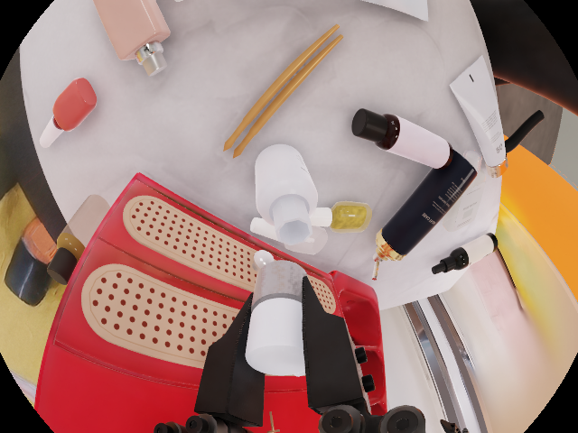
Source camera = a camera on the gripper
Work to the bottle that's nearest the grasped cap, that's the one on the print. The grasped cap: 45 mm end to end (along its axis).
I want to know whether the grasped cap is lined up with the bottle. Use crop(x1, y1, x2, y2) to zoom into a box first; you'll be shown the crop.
crop(210, 190, 430, 410)
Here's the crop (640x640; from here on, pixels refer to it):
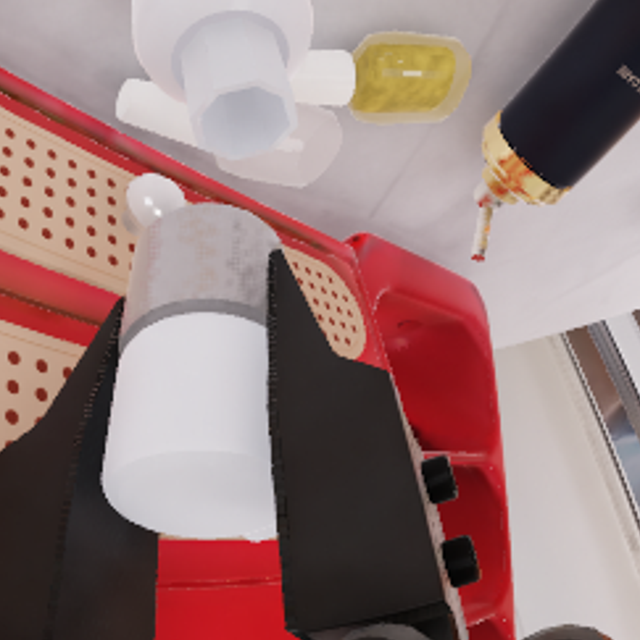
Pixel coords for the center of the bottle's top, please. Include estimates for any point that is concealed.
[244, 122]
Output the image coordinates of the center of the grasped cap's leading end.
[209, 260]
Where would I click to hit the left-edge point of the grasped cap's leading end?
[135, 268]
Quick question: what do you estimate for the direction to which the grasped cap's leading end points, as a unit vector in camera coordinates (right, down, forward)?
[-0.01, -0.41, 0.91]
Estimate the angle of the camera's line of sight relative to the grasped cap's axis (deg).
41
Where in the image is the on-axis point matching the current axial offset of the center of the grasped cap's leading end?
[267, 221]
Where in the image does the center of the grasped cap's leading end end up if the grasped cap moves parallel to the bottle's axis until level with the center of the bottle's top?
[195, 162]
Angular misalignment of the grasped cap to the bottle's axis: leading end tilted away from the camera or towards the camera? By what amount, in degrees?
17° away
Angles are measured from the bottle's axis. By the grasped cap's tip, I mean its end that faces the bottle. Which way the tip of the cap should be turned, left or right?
It should be turned to the left.
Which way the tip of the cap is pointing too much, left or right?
It points too much to the right.
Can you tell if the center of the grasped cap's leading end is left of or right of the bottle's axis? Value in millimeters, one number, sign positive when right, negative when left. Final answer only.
-10.3
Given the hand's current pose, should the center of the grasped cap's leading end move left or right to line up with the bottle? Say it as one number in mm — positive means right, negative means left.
+10.3
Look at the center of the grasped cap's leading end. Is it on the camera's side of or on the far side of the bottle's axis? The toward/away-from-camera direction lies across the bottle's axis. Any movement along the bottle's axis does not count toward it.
Far side
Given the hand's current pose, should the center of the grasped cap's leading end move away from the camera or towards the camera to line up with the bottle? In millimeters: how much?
8.2 mm towards
